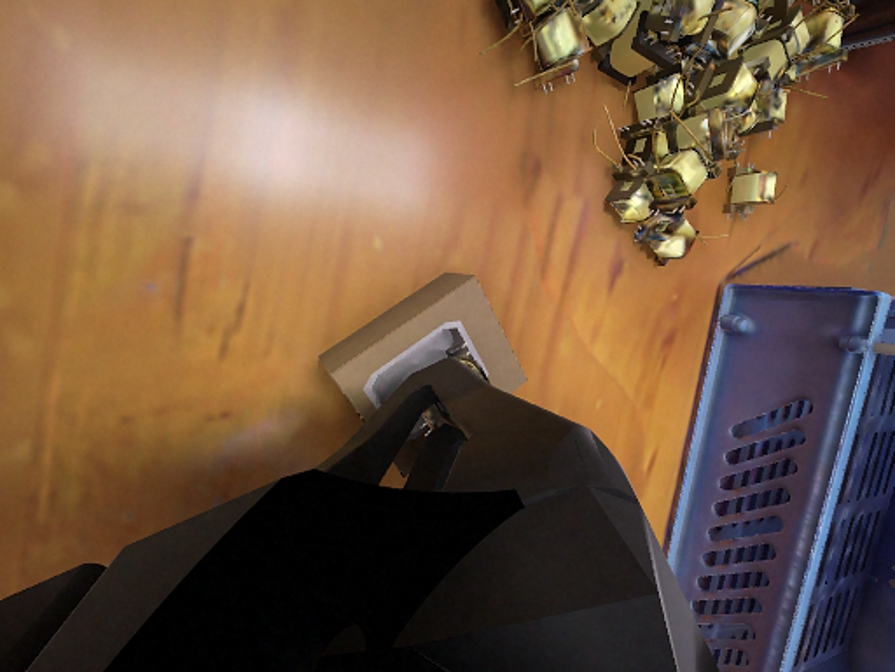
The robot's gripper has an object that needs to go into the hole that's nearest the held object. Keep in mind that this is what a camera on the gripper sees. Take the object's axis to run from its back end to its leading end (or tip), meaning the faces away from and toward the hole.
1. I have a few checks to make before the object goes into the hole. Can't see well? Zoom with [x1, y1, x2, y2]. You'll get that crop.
[350, 300, 580, 530]
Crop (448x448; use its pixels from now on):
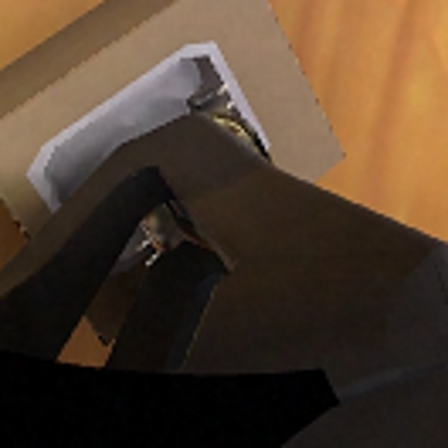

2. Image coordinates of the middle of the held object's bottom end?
(182, 170)

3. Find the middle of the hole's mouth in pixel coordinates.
(156, 158)

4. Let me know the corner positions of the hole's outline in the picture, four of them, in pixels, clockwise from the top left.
(34, 162), (202, 44), (263, 155), (110, 273)

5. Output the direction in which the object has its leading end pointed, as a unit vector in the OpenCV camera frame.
[-0.54, -0.07, 0.84]

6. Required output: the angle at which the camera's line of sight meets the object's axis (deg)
34

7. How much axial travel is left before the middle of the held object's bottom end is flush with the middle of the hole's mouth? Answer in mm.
4.9 mm

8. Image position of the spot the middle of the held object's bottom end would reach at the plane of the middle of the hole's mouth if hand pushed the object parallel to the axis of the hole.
(169, 161)

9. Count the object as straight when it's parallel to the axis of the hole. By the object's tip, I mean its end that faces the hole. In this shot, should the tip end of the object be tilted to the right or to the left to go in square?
It should be tilted to the right.

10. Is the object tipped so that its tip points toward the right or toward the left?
Its tip points toward the left.

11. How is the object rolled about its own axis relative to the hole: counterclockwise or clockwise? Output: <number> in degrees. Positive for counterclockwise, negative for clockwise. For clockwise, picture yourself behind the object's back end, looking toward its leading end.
1

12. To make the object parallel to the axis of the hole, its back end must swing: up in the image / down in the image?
Down

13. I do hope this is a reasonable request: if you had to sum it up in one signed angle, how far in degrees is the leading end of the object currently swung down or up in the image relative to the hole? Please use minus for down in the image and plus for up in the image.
-5°

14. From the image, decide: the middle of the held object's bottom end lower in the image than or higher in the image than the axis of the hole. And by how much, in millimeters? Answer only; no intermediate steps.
0.7 mm lower

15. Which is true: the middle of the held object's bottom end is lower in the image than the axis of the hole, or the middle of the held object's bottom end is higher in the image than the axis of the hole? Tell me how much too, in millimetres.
0.7 mm lower

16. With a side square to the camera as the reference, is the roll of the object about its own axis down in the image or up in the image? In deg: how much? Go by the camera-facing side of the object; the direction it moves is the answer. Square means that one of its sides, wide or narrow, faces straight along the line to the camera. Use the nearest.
35° up
